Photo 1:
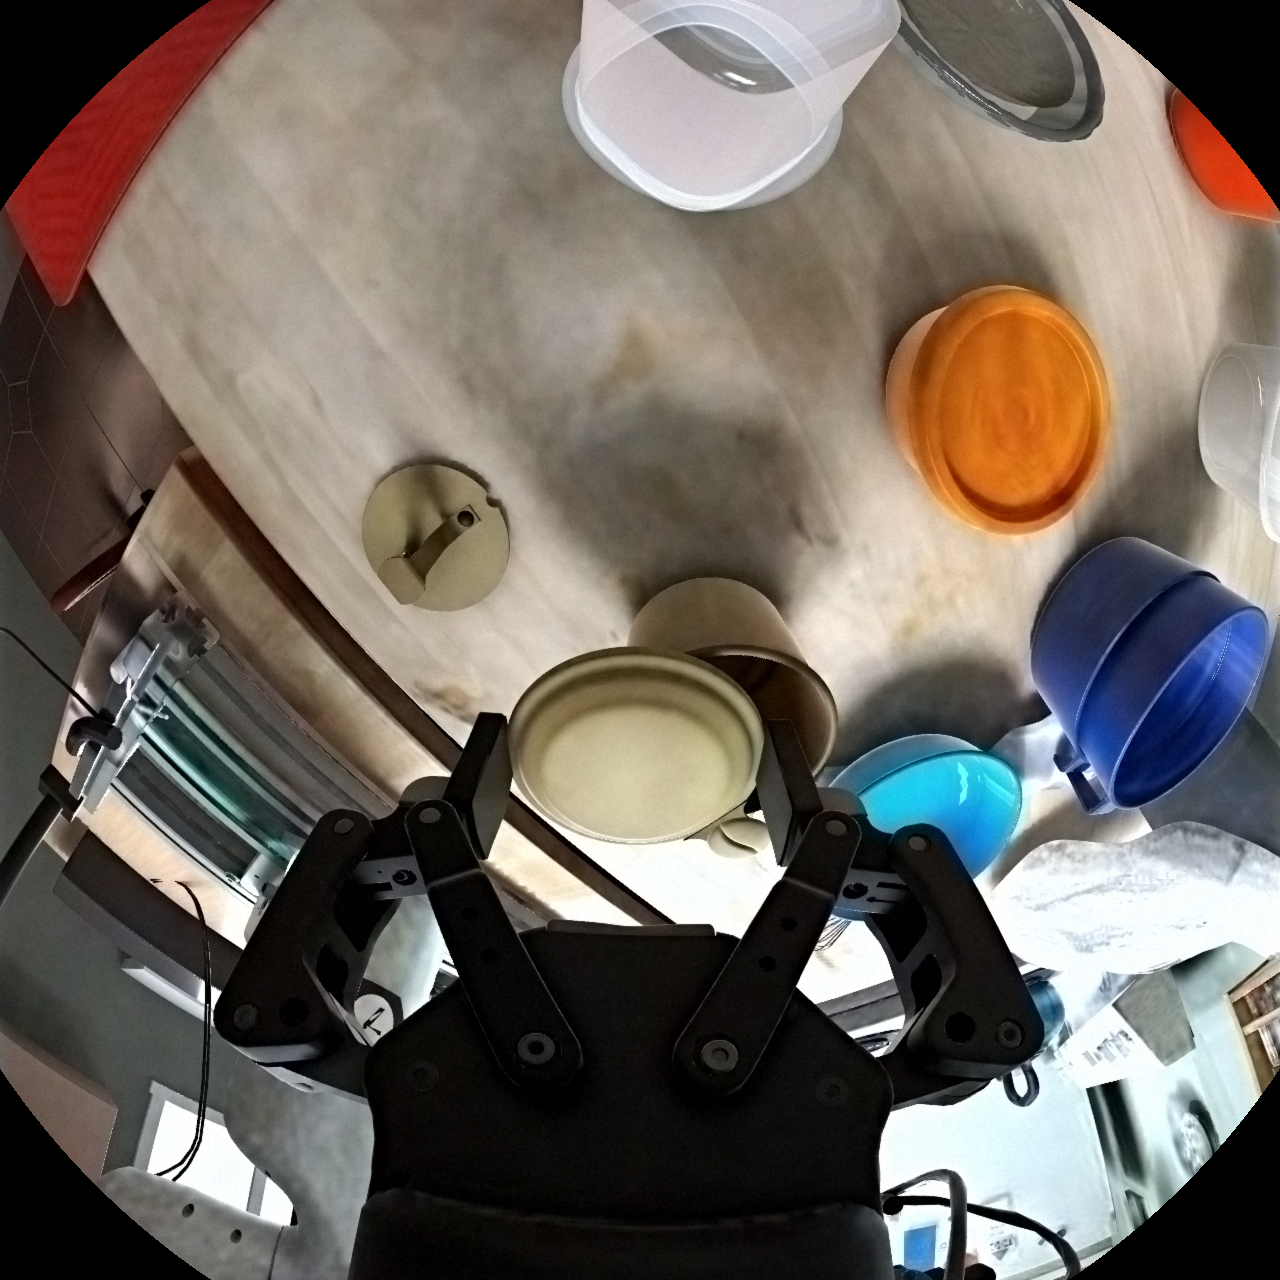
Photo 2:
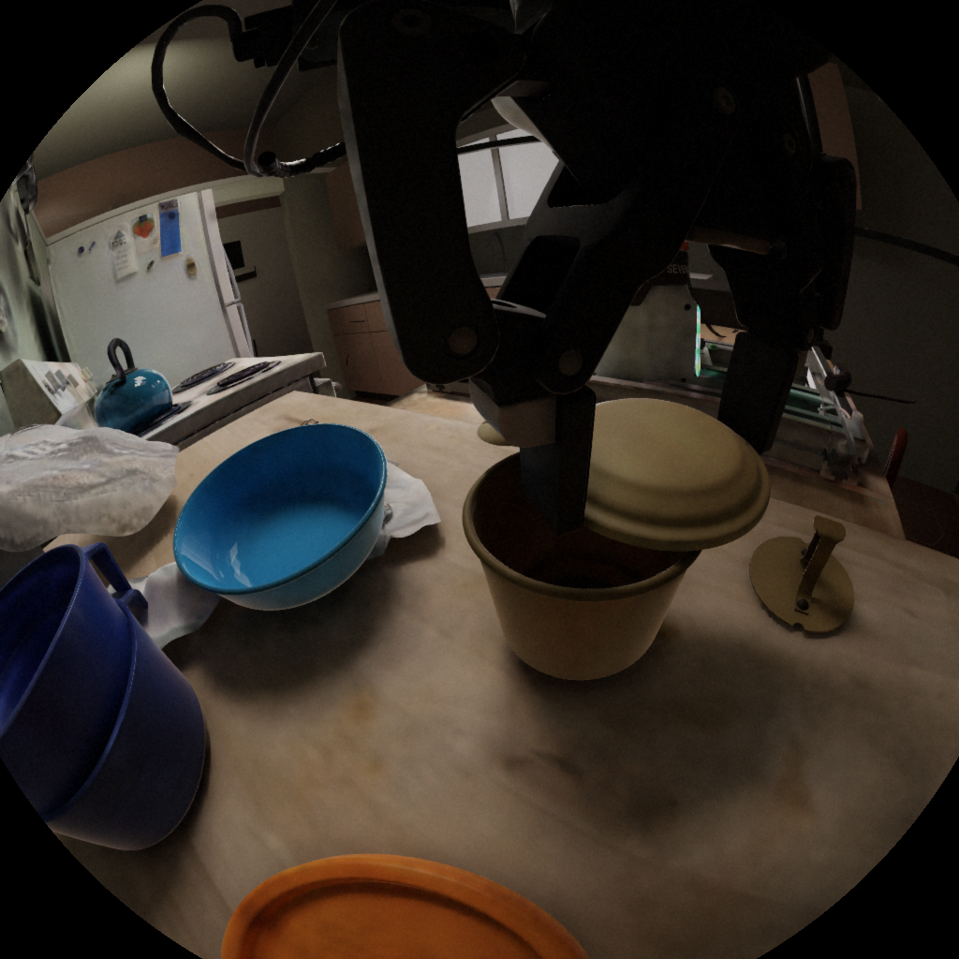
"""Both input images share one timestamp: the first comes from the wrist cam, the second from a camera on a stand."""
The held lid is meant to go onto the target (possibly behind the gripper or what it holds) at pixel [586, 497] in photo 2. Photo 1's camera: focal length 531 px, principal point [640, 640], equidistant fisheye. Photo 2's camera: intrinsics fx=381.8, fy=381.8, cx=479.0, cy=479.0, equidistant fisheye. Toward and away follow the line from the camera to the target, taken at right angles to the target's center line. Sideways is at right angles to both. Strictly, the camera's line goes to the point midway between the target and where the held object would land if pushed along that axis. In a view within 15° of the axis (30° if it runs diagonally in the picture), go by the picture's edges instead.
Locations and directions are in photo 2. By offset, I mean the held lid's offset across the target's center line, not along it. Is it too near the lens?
No
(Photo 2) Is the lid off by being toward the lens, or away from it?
Away from the lens, 16.9 mm.
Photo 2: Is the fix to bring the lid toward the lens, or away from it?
Toward the lens, 16.9 mm.
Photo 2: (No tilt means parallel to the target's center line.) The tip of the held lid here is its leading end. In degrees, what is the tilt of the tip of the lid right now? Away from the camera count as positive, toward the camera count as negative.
+3°
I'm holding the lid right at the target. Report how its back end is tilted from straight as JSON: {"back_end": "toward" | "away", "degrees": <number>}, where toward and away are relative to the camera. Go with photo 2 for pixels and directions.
{"back_end": "toward", "degrees": 3}
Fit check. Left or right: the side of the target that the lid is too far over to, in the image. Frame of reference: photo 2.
Right
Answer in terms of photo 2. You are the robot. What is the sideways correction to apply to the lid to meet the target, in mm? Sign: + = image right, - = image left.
-19.4 mm
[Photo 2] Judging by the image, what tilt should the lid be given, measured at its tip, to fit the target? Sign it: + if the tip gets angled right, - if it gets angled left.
2°
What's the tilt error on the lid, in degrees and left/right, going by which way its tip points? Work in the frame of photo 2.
2° left
